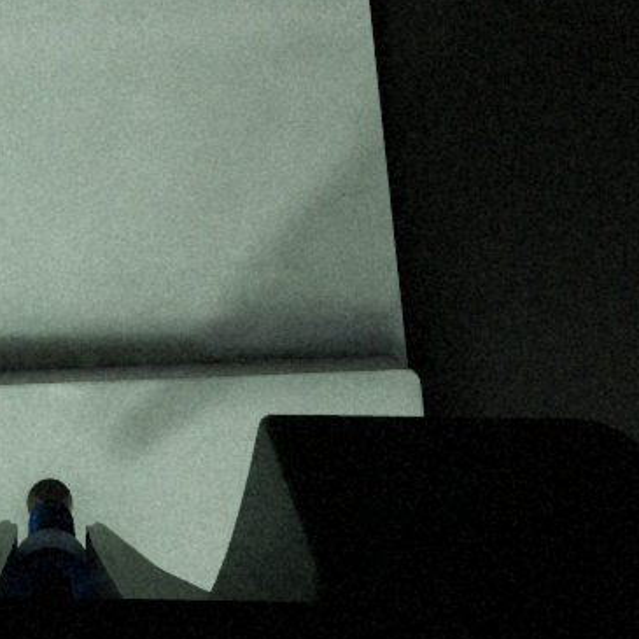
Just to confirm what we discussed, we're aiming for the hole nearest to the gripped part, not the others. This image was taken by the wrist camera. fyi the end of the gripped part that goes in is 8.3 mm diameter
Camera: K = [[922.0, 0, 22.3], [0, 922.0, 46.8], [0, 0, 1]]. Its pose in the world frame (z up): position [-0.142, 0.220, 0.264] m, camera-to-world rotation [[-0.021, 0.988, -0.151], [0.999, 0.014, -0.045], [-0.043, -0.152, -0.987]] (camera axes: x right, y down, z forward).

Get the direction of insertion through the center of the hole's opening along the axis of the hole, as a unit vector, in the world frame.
[0.00, 0.00, -1.00]
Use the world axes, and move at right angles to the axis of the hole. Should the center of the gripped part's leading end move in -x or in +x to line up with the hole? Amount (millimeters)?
2.1 mm +x
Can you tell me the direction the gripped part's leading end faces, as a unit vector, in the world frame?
[0.00, -0.01, -1.00]
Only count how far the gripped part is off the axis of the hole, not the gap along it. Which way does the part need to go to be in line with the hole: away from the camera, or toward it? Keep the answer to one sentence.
It needs to go away from the camera.
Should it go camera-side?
No.
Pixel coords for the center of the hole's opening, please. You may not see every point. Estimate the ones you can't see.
(50, 502)
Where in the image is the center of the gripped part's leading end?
(51, 523)
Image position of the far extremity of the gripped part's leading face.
(50, 548)
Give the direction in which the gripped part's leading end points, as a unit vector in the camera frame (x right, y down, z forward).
[0.04, 0.15, 0.99]
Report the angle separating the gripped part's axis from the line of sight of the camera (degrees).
18.7
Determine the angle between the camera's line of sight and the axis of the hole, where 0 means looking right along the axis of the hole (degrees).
17.5
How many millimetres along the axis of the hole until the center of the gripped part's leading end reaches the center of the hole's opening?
17.6 mm
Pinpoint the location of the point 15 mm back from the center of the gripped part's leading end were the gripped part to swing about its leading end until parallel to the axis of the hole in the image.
(50, 556)
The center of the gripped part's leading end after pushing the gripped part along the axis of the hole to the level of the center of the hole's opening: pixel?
(52, 491)
